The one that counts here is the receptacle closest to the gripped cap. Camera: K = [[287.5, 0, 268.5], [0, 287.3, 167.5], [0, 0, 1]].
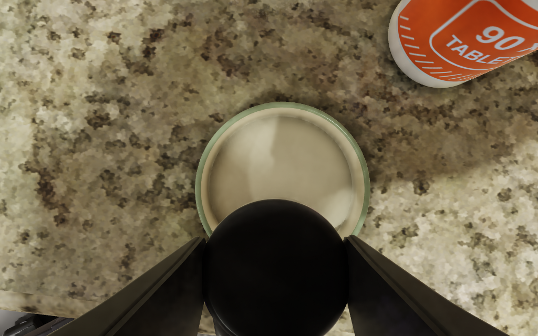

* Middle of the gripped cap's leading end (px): (275, 261)
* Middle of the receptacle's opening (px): (283, 189)
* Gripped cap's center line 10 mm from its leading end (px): (275, 272)
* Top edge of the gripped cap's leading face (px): (275, 196)
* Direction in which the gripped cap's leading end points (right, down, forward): [0.04, 0.03, 1.00]

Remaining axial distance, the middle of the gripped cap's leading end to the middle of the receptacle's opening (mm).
Unclear when looking along the axis: about 21 to 34 mm. A side view would settle it.
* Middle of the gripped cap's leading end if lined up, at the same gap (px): (290, 194)
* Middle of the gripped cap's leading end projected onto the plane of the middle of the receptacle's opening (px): (272, 239)

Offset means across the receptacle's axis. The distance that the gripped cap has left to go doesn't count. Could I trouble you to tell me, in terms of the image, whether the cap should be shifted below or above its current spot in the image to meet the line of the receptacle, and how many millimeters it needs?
Above, 21 mm
